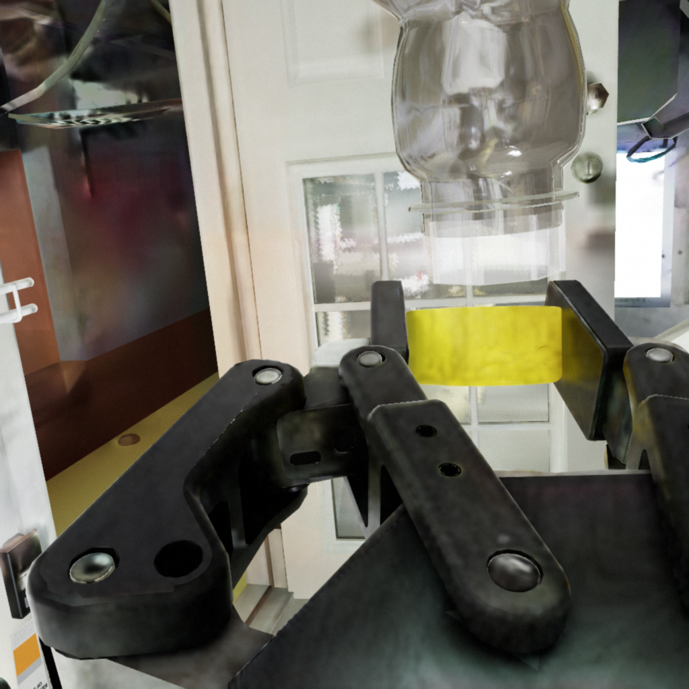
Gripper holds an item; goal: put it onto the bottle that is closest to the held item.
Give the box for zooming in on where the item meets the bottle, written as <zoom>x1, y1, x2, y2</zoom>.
<zoom>340, 210, 590, 460</zoom>
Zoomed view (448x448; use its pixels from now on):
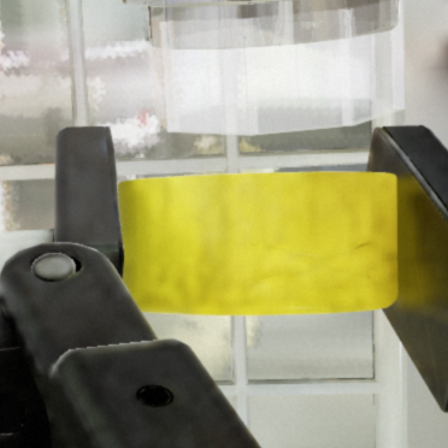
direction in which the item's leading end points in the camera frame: [-0.02, -1.00, -0.01]
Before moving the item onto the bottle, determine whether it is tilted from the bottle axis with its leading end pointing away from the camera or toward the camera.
away
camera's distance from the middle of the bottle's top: 15.2 cm
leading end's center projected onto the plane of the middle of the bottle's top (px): (251, 108)
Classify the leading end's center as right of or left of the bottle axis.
left
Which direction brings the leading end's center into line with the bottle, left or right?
right
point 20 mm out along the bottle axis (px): (281, 277)
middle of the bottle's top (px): (275, 115)
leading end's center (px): (254, 178)
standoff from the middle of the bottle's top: 8.9 mm
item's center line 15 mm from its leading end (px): (256, 297)
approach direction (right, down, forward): [-0.08, -0.97, -0.23]
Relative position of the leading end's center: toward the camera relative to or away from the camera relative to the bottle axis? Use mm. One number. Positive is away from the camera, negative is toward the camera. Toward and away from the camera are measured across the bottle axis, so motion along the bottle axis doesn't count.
6.8
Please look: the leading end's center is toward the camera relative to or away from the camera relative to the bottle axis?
away
